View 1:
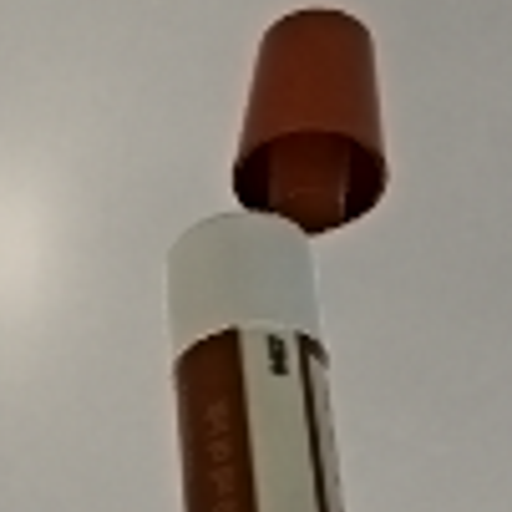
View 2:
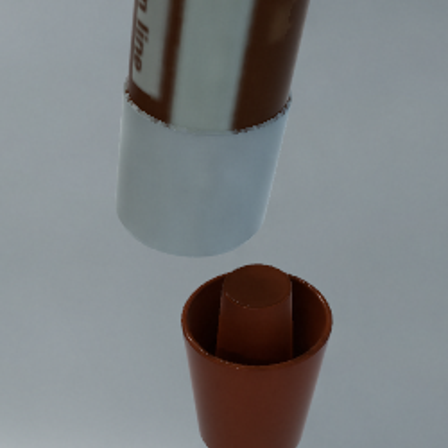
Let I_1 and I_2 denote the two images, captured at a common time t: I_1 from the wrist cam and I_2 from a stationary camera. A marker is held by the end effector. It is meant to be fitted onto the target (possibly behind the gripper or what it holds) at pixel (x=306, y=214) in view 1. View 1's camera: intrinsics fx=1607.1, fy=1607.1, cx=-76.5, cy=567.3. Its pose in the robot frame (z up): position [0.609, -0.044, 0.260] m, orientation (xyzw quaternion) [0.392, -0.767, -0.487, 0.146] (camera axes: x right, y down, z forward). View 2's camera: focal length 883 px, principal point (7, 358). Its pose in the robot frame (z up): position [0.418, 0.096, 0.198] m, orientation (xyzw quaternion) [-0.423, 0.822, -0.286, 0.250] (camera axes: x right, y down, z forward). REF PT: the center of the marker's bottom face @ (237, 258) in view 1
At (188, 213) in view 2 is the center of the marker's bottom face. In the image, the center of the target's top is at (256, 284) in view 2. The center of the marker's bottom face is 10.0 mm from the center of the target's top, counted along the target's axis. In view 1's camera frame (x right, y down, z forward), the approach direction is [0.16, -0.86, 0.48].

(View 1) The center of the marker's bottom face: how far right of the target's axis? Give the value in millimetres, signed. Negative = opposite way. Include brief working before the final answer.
Leading end at (237, 258), target at (306, 214)
Gap along the axis ≈ 10.0 mm
Pushed straight on, it lands at (242, 195)
Its miss has a component of 65.8 px left
Scale that way ≈ 8.35 px/mm
Offset = 65.8 / 8.35 = 7.9 mm
Answer: -7.9

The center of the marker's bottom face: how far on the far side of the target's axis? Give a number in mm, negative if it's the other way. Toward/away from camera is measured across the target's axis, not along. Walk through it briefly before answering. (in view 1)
View 1: leading end at (237, 258), target at (306, 214)
View 2: leading end at (188, 213), target at (256, 284)
Let g be the gap along the axis, d the offset away from view 1's camera, and s the offset to the right in view 1
s ≈ -7.9 mm
In view 1 it looks 5.1 mm out along the axis: 0.74 g + 0.67 d + 0.02 s = 5.1
In view 2 it looks 8.5 mm out along the axis: 0.74 g - 0.66 d + 0.13 s = 8.5
Solving: g = 10.0 mm, d = -3.2 mm
Answer: -3.2

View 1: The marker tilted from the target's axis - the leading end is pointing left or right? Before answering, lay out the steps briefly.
Leading end at (237, 258)
30 mm back along its center line: (258, 468)
If it were straight, that would be at (220, 467)
The difference has a component of 38.5 px right
At about 9.27 px/mm, that's 38.5 / 9.27 = 4.2 mm
Its back end leans asin(4.2 / 30) = 8° that way, so its leading end points left
Answer: Left

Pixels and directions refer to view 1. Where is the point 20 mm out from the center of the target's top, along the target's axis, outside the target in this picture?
(299, 344)

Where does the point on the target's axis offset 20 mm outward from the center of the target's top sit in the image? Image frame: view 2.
(262, 148)

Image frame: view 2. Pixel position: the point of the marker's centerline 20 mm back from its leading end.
(210, 59)

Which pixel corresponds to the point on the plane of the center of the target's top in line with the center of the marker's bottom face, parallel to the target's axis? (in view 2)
(190, 275)

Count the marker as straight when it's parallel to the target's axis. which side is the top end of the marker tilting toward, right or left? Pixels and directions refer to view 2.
right
